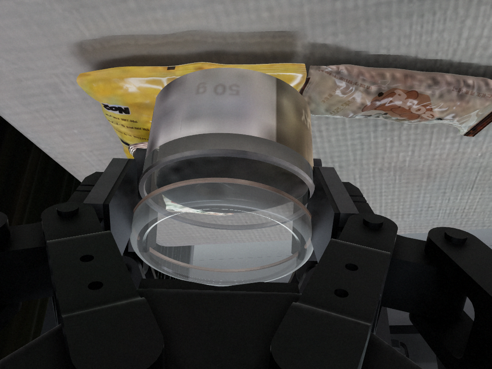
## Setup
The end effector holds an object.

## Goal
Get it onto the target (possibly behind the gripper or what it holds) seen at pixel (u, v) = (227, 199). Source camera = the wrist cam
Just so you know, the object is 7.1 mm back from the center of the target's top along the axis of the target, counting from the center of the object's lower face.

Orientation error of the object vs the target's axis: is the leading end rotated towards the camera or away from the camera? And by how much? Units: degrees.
away, 8 deg

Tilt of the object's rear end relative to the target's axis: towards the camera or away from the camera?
towards

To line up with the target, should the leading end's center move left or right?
right

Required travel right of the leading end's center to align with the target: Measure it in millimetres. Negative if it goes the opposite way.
1.1

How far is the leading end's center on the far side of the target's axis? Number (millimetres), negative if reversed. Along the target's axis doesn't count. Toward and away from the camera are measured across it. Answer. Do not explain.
10.6

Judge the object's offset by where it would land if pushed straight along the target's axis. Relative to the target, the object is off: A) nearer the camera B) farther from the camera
B

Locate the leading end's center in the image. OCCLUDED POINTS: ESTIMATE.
(223,230)

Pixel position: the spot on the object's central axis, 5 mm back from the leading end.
(222,243)

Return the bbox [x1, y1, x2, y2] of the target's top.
[138, 154, 316, 231]

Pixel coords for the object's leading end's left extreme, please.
(131,226)

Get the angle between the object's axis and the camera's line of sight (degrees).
60 deg

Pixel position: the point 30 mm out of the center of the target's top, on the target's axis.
(223,288)

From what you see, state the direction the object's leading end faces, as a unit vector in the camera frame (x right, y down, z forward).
[0.02, -0.82, 0.58]

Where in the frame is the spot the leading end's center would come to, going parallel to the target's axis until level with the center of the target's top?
(224,211)

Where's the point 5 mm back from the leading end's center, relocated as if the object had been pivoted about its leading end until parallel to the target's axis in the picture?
(222,244)
